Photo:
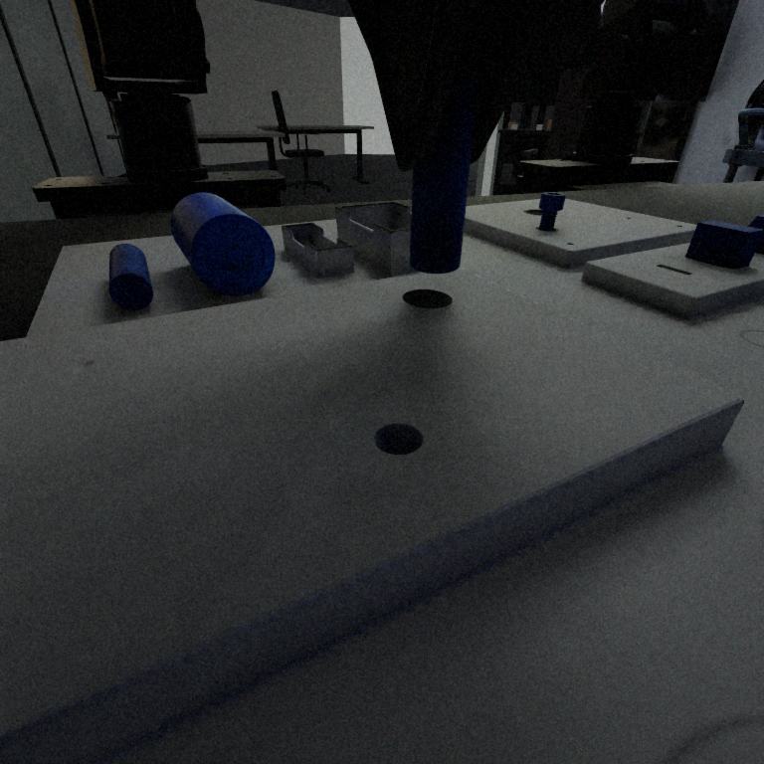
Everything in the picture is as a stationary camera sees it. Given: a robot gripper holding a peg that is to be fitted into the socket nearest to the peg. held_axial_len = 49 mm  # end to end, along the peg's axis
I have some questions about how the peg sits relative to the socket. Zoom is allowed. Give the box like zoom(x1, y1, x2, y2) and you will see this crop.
zoom(250, 60, 560, 370)
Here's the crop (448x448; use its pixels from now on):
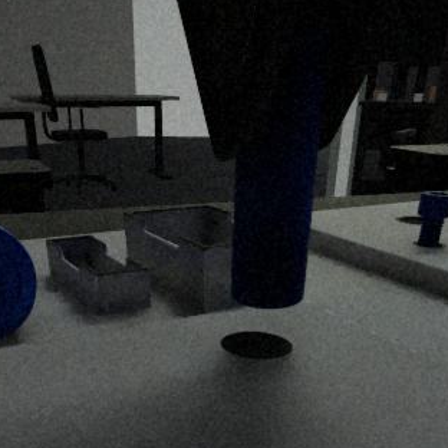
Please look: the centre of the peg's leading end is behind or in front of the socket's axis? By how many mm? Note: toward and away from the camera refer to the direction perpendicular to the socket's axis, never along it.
1 mm behind
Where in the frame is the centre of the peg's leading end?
[266, 298]
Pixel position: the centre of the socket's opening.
[257, 344]
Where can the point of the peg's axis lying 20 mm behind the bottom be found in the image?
[273, 201]
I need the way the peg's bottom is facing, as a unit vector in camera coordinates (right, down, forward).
[0.00, 0.84, 0.54]
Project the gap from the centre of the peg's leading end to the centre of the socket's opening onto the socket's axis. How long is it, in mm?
10 mm
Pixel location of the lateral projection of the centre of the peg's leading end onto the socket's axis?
[260, 299]
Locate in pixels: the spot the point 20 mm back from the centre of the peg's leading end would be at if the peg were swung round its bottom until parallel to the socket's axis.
[273, 200]
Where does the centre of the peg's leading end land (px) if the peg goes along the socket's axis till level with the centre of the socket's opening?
[263, 342]
